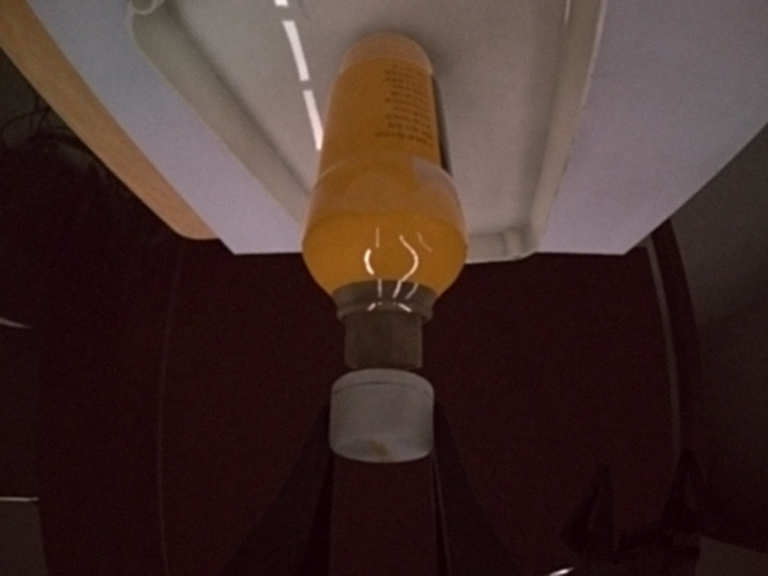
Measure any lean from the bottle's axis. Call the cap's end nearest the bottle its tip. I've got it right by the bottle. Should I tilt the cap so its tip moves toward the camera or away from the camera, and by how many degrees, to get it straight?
Tip toward the camera, 22°
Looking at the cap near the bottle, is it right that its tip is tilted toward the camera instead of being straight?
No
